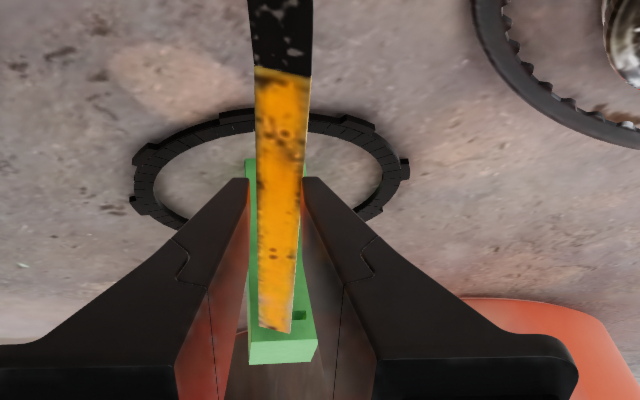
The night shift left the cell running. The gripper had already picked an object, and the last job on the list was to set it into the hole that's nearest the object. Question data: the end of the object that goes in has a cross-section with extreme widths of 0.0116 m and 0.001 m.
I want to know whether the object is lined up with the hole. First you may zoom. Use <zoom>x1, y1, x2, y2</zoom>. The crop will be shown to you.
<zoom>210, 280, 330, 400</zoom>
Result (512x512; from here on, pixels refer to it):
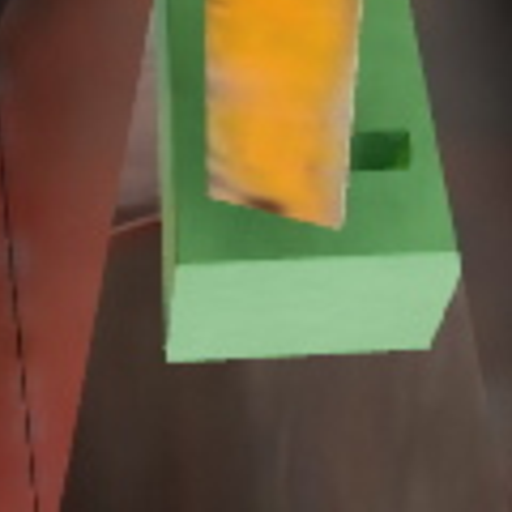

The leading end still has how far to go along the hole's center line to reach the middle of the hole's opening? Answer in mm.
7.7 mm

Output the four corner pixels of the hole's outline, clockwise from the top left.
(247, 135), (409, 129), (412, 168), (249, 175)

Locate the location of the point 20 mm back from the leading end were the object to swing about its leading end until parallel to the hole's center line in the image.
(290, 134)

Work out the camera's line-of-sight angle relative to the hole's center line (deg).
18

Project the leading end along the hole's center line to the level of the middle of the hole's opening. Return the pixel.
(270, 235)

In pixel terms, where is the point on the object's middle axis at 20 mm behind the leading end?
(276, 116)

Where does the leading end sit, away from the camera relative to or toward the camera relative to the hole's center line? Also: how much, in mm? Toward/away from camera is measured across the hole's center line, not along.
8.3 mm toward

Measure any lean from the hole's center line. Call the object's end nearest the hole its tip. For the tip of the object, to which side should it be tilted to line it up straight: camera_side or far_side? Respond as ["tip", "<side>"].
["tip", "far_side"]

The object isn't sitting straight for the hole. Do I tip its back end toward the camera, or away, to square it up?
Toward

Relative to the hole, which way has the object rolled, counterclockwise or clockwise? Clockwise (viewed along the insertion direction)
Clockwise

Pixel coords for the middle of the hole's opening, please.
(330, 152)

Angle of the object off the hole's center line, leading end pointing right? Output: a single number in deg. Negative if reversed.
4

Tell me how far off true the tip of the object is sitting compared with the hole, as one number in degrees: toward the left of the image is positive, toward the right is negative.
-4°

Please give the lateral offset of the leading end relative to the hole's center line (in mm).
9.0
